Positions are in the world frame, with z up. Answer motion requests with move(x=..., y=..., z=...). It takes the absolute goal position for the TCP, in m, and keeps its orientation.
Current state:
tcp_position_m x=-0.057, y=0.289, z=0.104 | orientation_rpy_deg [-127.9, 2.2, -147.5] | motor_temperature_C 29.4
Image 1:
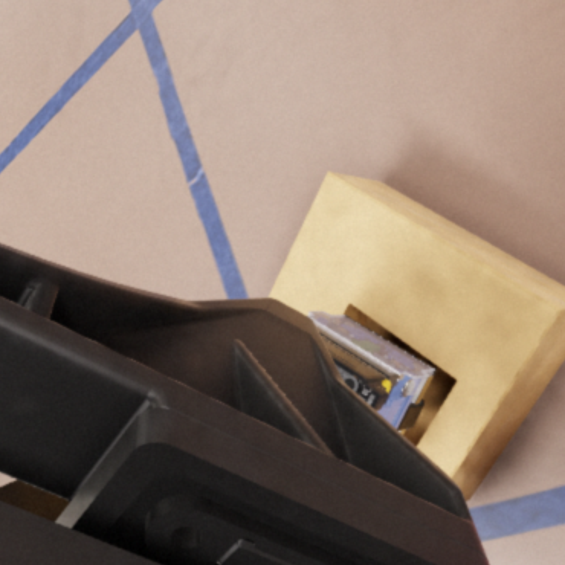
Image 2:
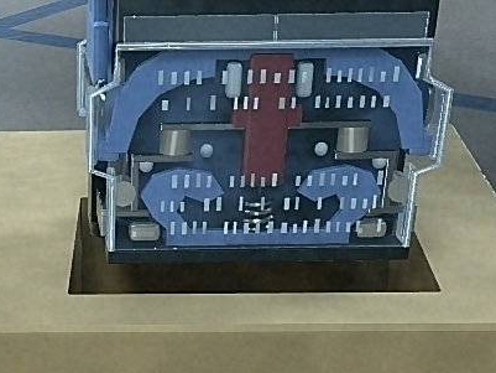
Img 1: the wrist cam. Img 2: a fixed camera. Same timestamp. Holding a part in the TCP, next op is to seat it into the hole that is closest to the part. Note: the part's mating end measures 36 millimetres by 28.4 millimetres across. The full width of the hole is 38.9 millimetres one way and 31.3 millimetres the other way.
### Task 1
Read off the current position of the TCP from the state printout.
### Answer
x=-0.057, y=0.289, z=0.104

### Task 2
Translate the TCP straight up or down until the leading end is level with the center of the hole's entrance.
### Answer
move(x=-0.057, y=0.289, z=0.102)
